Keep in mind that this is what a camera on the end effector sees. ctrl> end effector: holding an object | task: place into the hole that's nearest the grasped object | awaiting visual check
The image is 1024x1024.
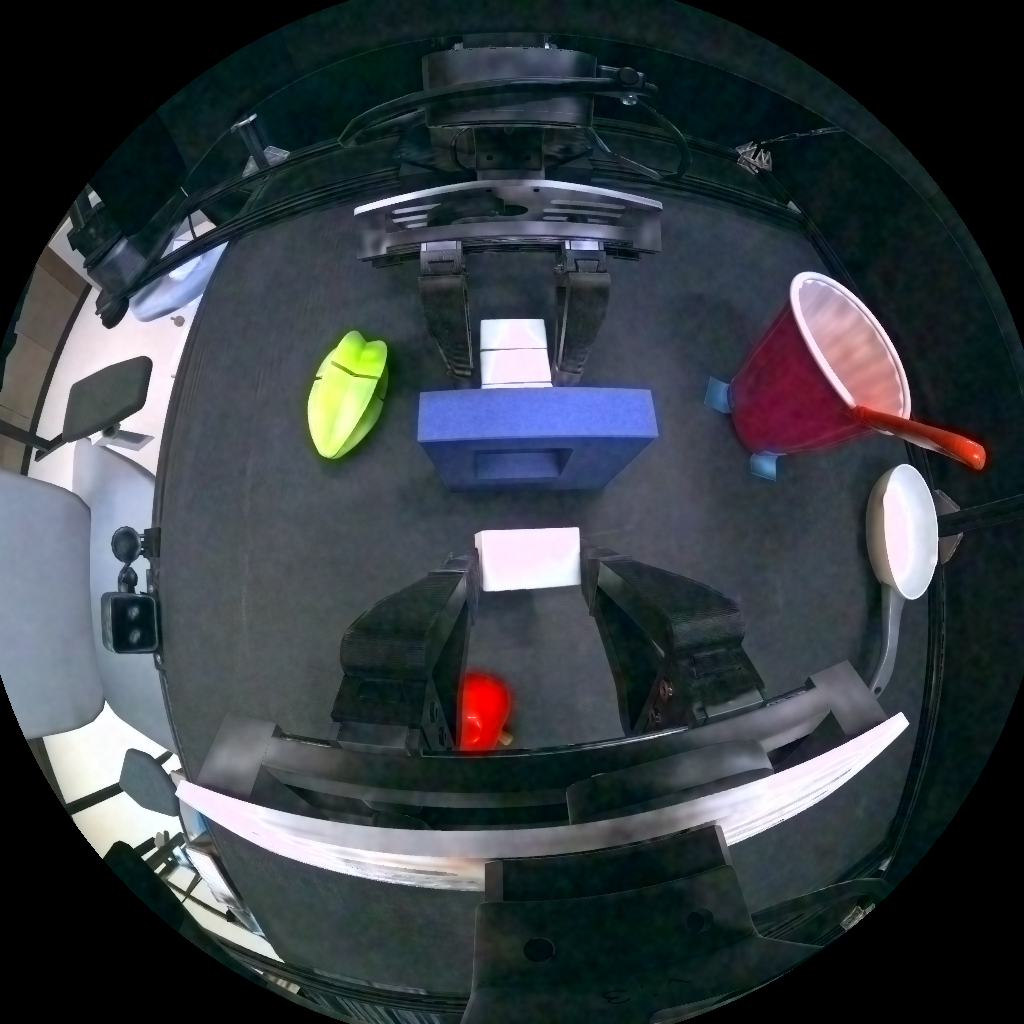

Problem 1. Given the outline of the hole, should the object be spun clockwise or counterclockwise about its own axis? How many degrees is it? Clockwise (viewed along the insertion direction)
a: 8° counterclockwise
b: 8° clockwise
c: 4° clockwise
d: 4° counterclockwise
a
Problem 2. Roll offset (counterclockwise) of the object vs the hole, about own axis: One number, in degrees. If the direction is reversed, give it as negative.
-8
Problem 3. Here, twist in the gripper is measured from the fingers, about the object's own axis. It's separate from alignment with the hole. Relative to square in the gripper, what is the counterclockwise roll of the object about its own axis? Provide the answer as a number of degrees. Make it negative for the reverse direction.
-9
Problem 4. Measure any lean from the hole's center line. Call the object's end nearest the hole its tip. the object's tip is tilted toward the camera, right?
yes
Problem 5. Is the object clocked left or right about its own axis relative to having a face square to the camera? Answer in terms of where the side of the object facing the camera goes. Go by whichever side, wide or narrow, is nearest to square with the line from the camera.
Right
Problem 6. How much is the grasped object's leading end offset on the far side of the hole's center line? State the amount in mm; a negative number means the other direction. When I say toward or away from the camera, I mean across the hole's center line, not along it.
-9
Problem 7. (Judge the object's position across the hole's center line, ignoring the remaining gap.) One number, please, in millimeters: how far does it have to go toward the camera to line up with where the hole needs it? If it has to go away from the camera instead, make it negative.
-9 mm
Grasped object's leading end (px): (522, 530)
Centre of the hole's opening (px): (519, 465)
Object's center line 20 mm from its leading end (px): (524, 580)
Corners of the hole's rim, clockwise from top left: (465, 450), (574, 447), (559, 476), (475, 479)
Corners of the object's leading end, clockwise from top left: (474, 533), (480, 530), (581, 526), (553, 531)
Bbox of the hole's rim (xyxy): [465, 447, 574, 479]
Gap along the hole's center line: 30 mm
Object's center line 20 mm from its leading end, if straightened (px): (524, 580)
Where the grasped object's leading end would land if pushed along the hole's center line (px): (519, 459)
